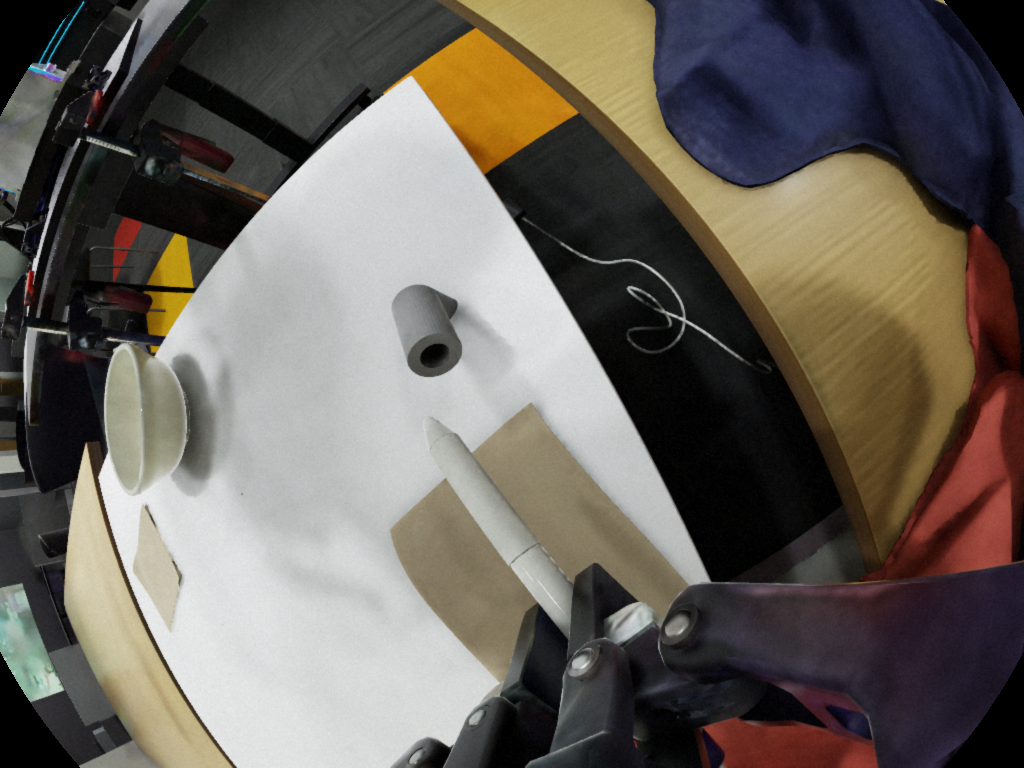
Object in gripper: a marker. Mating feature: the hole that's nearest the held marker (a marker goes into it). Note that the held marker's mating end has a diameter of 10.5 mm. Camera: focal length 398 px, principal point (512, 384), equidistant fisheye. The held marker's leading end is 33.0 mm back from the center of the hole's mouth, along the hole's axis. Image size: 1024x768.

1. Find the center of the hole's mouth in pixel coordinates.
(435, 356)

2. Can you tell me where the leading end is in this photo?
(426, 419)

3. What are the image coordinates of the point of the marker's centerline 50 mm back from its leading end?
(520, 549)

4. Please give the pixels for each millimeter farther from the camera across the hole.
1.9

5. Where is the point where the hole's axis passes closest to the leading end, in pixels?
(461, 419)

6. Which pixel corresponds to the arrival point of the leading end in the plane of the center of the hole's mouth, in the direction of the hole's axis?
(405, 354)

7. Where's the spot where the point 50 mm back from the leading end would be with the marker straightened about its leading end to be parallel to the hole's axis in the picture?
(481, 564)

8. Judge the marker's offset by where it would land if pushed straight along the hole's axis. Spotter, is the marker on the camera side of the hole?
Yes

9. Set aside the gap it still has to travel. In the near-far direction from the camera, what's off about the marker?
It's too near the camera.

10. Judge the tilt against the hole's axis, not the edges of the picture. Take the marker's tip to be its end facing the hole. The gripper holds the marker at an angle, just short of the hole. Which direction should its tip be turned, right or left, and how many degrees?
Right, 13 degrees

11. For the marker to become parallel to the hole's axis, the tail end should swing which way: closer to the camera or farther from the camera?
closer

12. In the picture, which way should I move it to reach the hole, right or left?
right

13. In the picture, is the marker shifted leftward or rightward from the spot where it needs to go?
It's shifted leftward.
